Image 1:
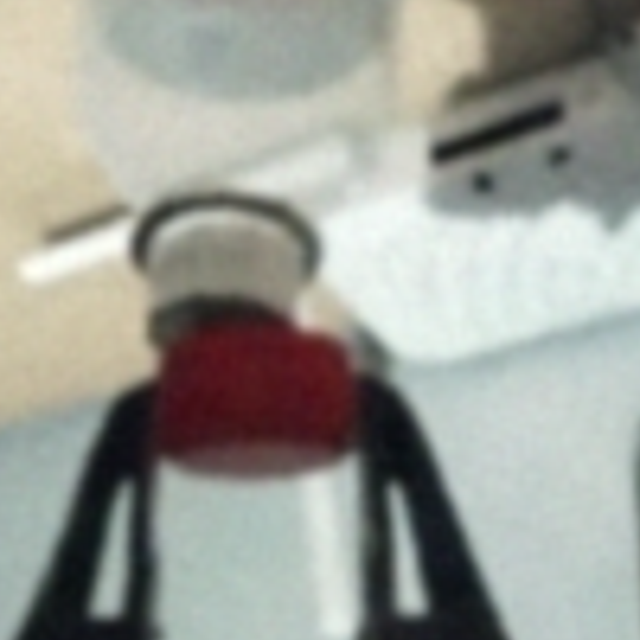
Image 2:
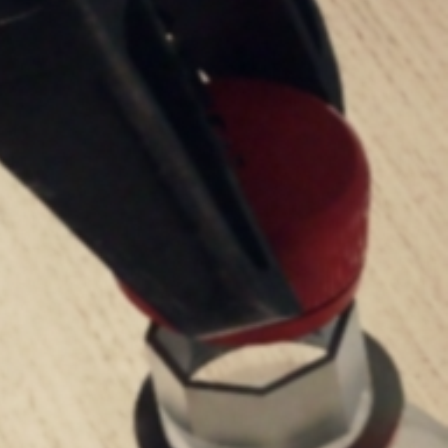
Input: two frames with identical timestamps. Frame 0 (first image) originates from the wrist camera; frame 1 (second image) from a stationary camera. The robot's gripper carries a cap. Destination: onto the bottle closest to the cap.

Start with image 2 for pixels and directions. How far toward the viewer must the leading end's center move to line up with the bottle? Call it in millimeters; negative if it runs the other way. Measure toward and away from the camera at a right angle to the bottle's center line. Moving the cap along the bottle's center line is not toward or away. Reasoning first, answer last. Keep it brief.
Image 2: leading end at (235, 255), bottle at (249, 319)
Image 1: leading end at (254, 358), bottle at (221, 335)
Let g be the gap along the axis, d the offset away from image 2's camera, and s the offset to the right in image 2
s ≈ -0.1 mm
In image 2 it looks 7.8 mm out along the axis: 0.7 g + 0.72 d = 7.8
In image 1 it looks 3.3 mm out along the axis: 0.86 g - 0.18 d + 0.47 s = 3.3
Solving: g = 5.1 mm, d = 5.9 mm
=> 5.9

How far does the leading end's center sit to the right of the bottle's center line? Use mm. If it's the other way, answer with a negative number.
-0.1

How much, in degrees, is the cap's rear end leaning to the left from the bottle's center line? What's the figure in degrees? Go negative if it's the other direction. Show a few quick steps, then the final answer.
Leading end at (235, 255)
10 mm back along its center line: (241, 195)
If it were straight, that would be at (223, 197)
The difference has a component of 17.7 px to the right
At about 8.48 px/mm, that's 17.7 / 8.48 = 2.1 mm
Its rear end leans asin(2.1 / 10) = 12° that way, so its leading end points to the left
=> -12
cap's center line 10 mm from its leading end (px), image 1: (256, 419)
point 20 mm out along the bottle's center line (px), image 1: (214, 447)
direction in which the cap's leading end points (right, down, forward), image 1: [0.00, -0.89, 0.46]
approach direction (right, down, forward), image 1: [0.08, -0.78, 0.62]
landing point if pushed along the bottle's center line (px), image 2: (241, 284)
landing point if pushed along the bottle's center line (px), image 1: (256, 330)

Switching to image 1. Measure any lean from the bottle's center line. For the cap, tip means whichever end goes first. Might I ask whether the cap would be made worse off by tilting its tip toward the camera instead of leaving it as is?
Yes
